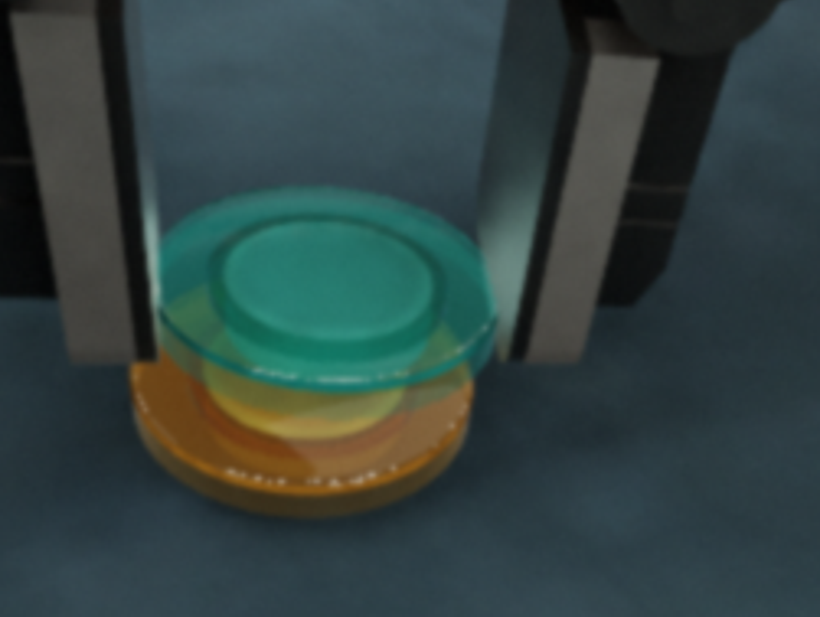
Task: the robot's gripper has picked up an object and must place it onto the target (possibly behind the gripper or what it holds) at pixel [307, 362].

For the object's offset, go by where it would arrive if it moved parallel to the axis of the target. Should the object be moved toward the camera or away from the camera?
toward the camera

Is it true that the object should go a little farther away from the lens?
No

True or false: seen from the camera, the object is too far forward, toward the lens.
False

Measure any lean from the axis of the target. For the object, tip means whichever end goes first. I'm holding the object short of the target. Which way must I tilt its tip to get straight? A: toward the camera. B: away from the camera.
B

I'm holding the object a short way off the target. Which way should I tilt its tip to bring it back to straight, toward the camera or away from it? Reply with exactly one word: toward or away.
away

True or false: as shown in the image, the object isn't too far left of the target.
True

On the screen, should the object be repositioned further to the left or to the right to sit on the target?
It should be repositioned further to the left.

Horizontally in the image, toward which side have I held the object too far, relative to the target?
The right.
